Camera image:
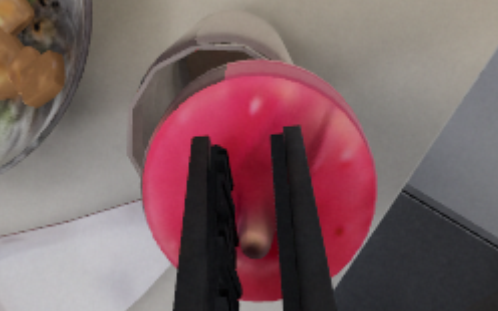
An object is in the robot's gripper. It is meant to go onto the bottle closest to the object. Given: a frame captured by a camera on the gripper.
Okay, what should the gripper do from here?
Move the object 13 mm left and 7 mm up in the image. Then slide it straight on.

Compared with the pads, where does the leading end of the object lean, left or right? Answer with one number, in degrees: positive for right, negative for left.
-0.4

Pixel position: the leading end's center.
[259, 169]

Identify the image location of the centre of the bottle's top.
[217, 135]

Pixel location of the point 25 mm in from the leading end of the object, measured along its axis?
[255, 192]

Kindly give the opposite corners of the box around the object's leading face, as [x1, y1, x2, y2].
[150, 59, 369, 274]

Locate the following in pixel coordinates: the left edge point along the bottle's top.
[125, 135]

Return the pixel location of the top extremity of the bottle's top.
[216, 43]

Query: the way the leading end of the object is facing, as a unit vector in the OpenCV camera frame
[0.04, -0.16, 0.99]

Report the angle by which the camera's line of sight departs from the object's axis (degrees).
12.6

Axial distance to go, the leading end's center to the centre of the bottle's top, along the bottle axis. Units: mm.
Unclear when looking along the axis: probably 11 to 32 mm. A side view would help.

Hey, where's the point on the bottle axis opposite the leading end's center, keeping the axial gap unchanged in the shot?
[213, 143]
